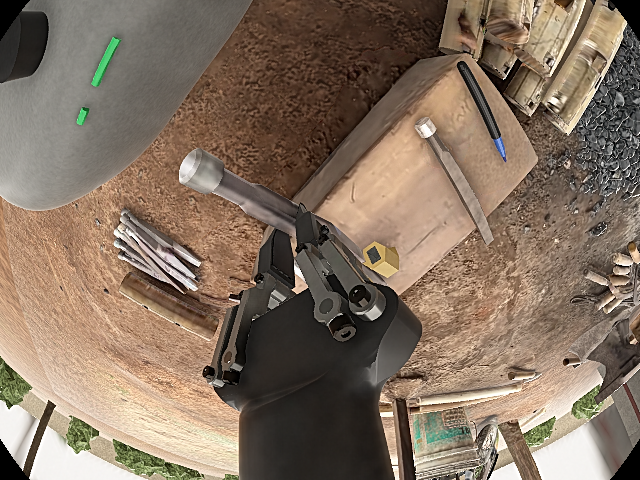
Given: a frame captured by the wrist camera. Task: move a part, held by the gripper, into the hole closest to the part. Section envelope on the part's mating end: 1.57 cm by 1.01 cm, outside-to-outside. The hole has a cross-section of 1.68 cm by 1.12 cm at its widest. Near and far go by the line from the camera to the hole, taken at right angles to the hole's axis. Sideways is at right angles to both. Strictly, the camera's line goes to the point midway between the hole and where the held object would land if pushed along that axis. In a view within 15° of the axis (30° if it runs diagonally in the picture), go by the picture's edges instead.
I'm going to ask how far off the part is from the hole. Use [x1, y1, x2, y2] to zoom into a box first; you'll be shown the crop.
[310, 200, 410, 300]
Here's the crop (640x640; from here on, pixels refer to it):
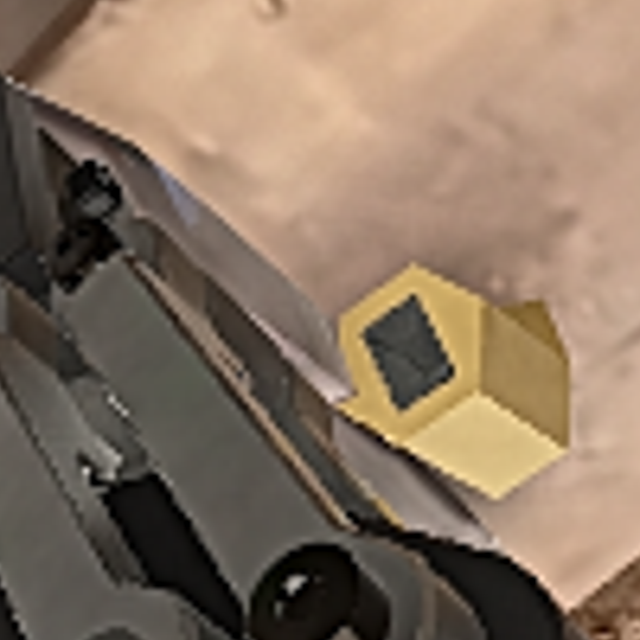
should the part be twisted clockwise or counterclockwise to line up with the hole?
counterclockwise
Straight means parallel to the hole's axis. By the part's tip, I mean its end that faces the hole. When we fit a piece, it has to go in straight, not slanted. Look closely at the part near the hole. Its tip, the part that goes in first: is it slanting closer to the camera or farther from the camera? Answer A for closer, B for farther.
B
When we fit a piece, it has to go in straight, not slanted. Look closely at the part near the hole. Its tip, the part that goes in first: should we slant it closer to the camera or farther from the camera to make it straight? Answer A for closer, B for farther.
A
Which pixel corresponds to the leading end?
(332, 363)
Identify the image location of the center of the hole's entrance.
(407, 353)
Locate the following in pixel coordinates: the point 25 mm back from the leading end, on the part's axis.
(273, 331)
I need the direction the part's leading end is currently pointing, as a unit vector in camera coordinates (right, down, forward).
[0.51, 0.26, 0.82]
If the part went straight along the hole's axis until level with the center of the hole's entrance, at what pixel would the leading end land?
(386, 395)
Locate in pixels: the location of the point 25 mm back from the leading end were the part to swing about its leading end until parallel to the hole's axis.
(253, 316)
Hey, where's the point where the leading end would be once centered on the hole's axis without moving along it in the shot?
(354, 318)
